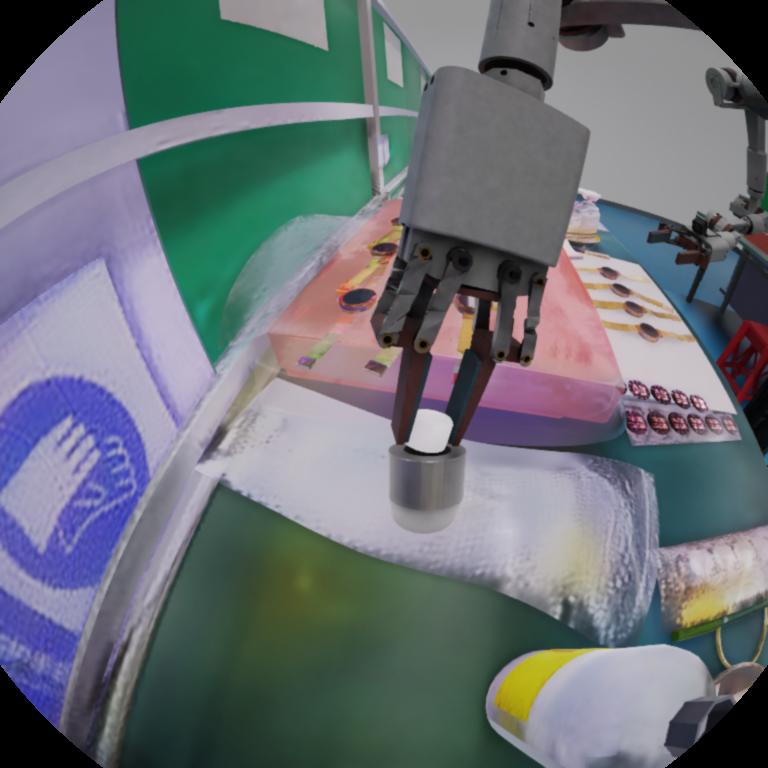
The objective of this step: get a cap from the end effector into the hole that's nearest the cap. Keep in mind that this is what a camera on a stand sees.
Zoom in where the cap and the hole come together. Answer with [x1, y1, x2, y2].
[360, 380, 460, 480]
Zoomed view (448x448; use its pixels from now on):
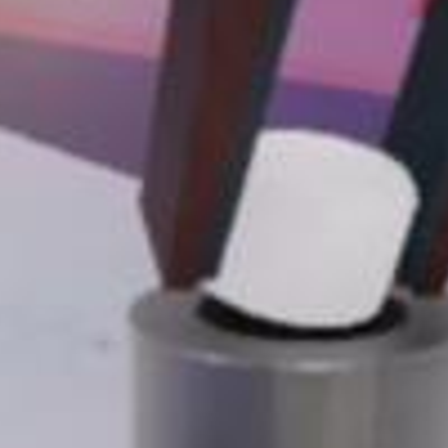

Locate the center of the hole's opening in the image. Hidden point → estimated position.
(302, 310)

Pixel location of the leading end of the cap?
(288, 280)

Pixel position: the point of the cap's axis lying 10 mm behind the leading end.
(303, 217)

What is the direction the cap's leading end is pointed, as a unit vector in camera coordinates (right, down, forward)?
[-0.16, 0.95, 0.27]

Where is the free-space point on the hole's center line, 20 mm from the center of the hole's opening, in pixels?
(304, 173)

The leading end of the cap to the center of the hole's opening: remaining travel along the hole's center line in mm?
3.8 mm

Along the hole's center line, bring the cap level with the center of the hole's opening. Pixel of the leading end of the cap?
(288, 305)

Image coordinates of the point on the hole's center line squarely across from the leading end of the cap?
(302, 284)

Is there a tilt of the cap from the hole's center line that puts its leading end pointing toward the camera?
no

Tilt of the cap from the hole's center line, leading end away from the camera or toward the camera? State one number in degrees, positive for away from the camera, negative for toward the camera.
10

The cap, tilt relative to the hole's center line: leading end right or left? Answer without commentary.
left

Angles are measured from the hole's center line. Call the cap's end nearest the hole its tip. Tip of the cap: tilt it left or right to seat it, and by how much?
Right by 11°

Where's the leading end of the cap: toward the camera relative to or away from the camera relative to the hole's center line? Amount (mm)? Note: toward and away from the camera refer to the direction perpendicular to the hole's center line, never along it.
Unclear from this view: probably between 5.0 mm toward and 6.0 mm away. I'd look again from closer, or from another side.

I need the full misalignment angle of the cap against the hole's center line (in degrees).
15
